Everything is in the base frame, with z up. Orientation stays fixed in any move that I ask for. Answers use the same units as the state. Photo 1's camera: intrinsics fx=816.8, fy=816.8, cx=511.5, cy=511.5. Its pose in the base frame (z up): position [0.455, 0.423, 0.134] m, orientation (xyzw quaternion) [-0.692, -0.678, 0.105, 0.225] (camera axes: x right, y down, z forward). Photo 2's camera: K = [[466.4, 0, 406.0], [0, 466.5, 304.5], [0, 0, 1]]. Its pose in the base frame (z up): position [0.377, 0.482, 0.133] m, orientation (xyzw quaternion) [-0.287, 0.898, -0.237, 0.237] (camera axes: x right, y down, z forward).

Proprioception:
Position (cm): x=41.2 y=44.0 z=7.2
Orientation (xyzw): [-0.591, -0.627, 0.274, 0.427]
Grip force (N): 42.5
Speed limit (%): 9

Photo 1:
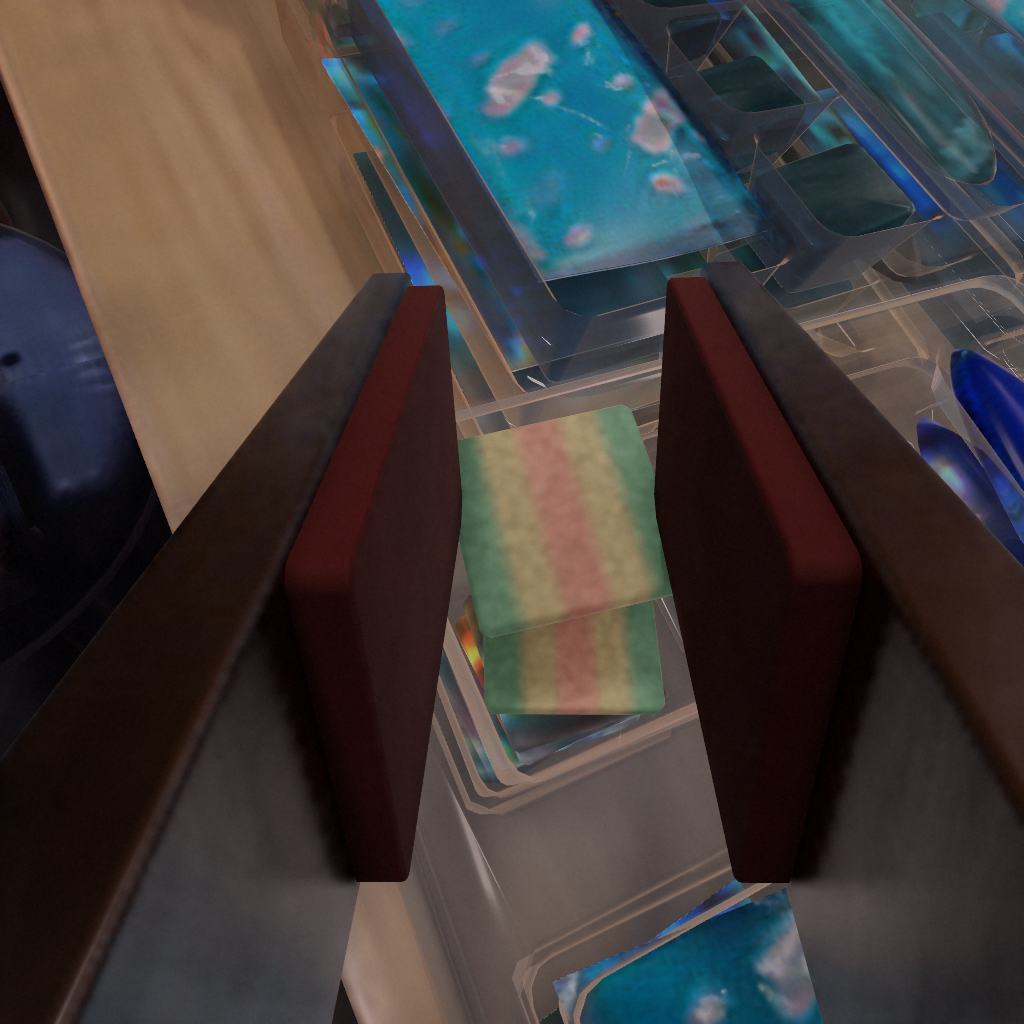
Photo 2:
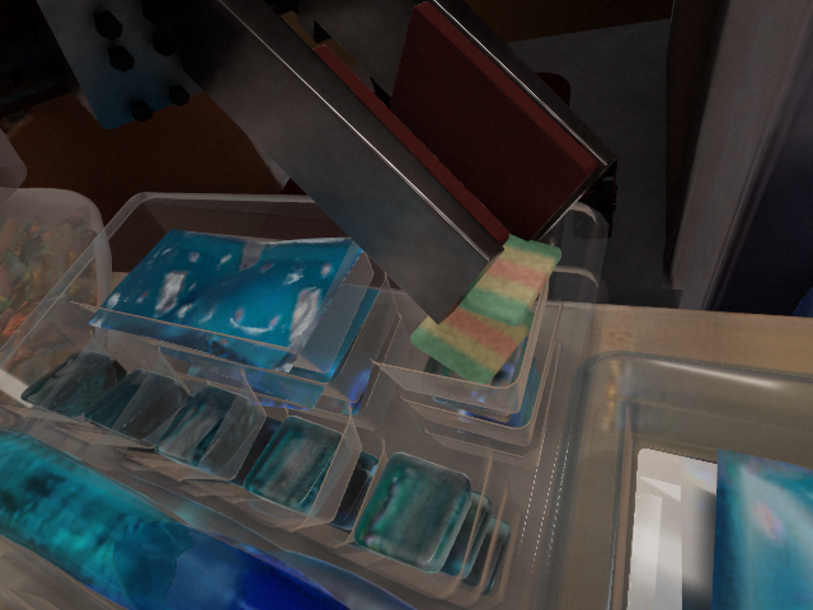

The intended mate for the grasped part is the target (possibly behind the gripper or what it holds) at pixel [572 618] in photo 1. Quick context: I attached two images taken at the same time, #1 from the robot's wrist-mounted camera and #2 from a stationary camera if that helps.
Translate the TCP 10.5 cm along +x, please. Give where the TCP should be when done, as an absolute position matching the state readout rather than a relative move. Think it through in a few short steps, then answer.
Now at x=41.2 y=44.0 z=7.2
Move by x=10.5 y=0.0 z=0.0
x: 41.2 + 10.5 = 51.7
y: 44.0 + 0.0 = 44.0
z: 7.2 + 0.0 = 7.2
So: x=51.7 y=44.0 z=7.2
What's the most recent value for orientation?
[-0.591, -0.627, 0.274, 0.427]
